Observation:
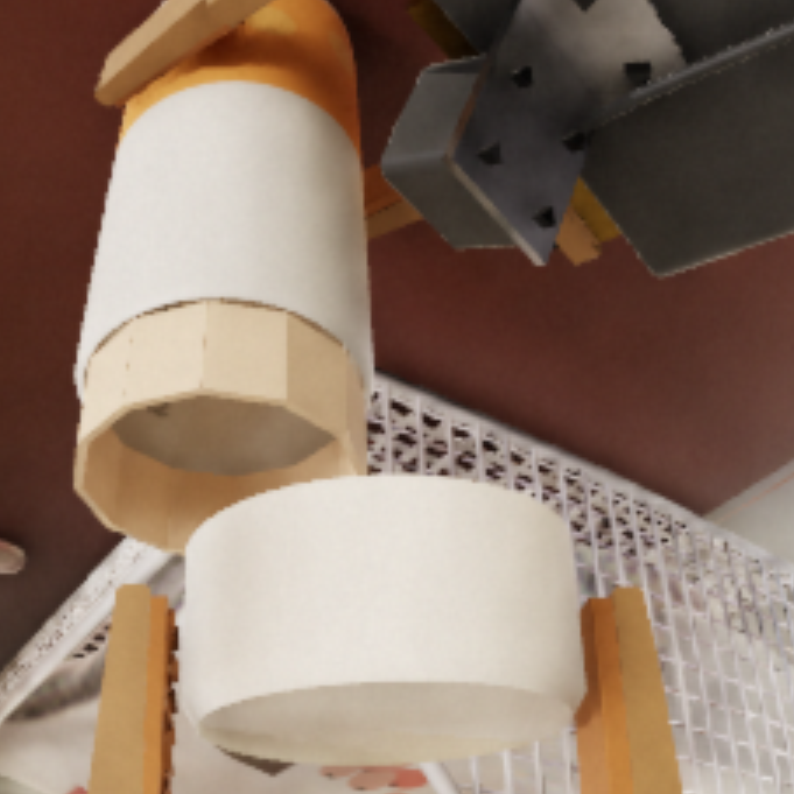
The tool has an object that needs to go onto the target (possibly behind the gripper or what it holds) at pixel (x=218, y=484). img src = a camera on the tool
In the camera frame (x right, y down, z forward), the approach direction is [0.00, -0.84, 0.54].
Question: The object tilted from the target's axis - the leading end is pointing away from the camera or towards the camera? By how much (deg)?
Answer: Towards, 9°

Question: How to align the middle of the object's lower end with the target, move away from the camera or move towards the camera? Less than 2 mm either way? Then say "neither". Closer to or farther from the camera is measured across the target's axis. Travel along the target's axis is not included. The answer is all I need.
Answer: Away

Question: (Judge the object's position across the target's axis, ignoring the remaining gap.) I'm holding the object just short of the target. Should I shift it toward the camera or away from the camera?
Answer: I should shift it away from the camera.
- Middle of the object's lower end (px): [379, 559]
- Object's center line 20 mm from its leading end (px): [384, 705]
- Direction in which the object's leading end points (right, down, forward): [-0.01, -0.92, 0.40]
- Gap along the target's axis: 25 mm
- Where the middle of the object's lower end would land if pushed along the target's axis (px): [372, 413]
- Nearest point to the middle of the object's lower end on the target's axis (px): [211, 621]
